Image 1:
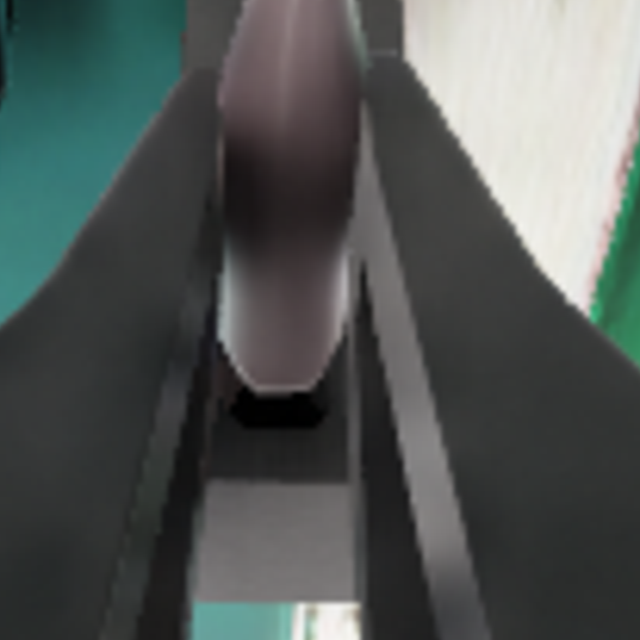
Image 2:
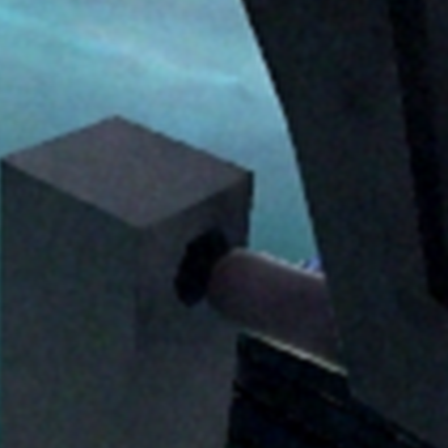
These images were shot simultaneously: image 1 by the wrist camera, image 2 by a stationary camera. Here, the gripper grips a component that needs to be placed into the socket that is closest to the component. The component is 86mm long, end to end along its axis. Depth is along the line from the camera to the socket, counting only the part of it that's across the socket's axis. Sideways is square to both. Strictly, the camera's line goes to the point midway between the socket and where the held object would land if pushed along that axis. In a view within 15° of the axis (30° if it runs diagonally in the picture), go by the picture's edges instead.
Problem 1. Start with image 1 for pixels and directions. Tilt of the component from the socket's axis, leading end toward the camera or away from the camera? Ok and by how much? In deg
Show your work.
If it were straight, the component would be seen about 32° from end-on
It's seen about 27° from end-on
Its rear end leans 32 - 27 = 5° toward the camera, so its leading end points away from the camera
So: Away, 5 degrees
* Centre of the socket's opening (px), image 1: (278, 379)
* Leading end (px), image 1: (280, 355)
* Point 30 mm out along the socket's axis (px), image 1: (290, 171)
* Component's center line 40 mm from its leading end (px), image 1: (295, 88)
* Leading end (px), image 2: (221, 280)
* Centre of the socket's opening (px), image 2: (202, 267)
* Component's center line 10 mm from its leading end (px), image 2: (284, 304)
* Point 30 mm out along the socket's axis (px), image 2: (401, 367)
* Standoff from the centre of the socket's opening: 3.5 mm
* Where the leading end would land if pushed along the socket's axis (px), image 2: (201, 270)
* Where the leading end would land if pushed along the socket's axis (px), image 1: (279, 375)
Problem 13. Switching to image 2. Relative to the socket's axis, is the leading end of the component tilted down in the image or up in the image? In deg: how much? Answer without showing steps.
Down, 5 degrees
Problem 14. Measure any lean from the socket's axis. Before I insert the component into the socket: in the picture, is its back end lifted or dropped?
Lifted
